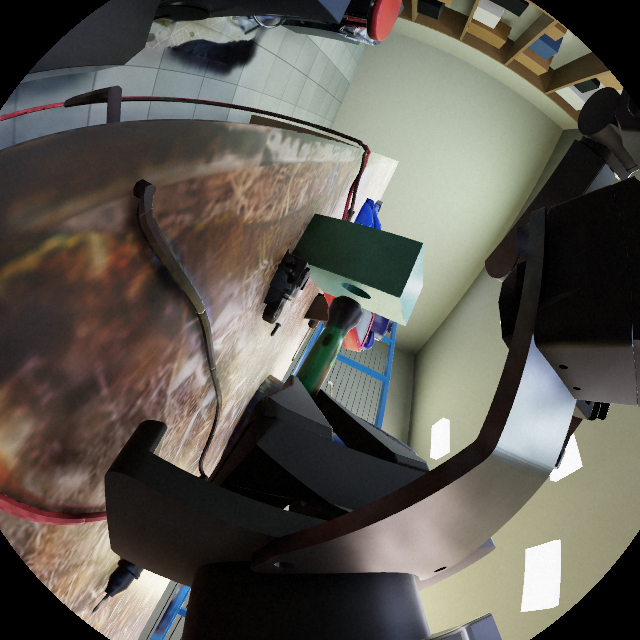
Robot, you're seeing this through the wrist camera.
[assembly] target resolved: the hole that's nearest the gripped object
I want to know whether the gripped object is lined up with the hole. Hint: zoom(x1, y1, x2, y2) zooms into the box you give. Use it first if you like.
zoom(260, 220, 420, 380)
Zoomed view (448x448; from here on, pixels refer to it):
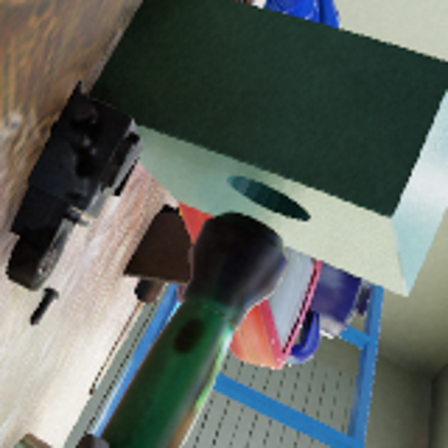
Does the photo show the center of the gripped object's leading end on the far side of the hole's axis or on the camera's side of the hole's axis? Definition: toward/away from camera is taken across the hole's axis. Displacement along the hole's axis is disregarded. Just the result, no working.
camera's side
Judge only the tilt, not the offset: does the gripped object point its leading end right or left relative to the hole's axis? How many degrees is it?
right, 1 degree
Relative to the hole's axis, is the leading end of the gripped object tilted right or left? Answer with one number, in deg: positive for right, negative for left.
+1
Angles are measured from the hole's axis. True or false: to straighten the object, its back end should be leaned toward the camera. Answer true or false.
false
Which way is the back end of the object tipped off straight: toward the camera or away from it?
The back end is tipped toward the camera.
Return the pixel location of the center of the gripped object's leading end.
(254, 228)
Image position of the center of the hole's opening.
(268, 198)
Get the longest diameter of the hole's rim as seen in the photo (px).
94 px
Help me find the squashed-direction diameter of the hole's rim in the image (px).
22 px
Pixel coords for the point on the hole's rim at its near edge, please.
(273, 188)
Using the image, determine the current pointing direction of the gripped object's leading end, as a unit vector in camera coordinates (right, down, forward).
[0.47, -0.87, 0.17]
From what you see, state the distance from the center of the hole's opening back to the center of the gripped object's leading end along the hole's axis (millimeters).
10.1 mm
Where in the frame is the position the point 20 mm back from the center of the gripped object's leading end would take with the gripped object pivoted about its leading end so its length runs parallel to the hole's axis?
(210, 317)
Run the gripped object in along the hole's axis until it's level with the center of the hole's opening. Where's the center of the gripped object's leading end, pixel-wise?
(275, 185)
